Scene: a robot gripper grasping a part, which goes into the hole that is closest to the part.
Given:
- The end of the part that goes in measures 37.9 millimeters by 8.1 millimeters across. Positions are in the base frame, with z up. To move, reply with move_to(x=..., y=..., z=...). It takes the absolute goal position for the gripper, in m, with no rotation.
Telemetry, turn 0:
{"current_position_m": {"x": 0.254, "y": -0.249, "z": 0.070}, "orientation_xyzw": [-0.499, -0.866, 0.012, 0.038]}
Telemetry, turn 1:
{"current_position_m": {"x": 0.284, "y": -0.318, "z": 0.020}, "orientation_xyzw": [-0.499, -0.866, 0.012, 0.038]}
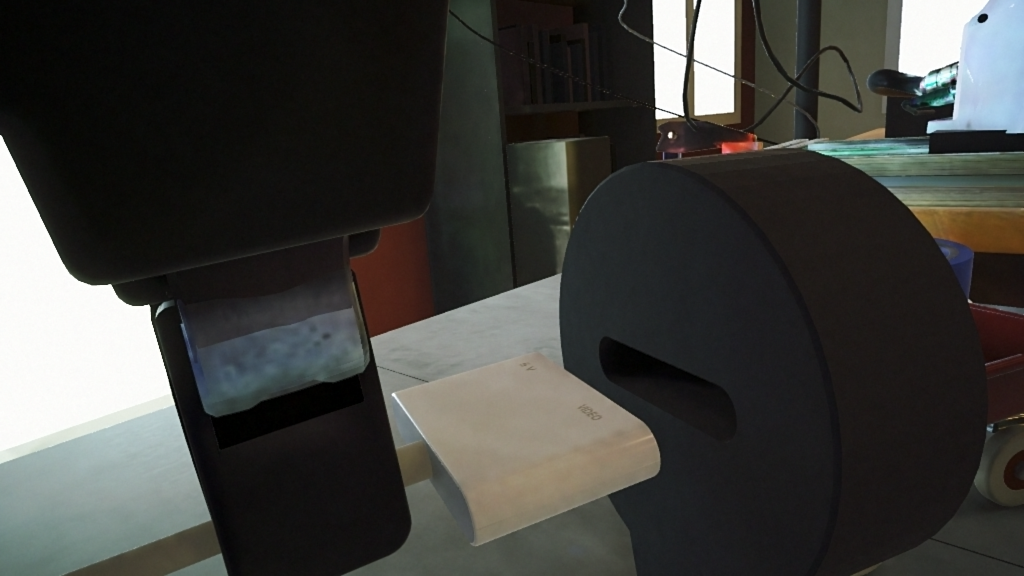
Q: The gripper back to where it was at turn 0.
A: move_to(x=0.254, y=-0.249, z=0.070)
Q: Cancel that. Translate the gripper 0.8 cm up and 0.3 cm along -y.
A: move_to(x=0.284, y=-0.321, z=0.028)
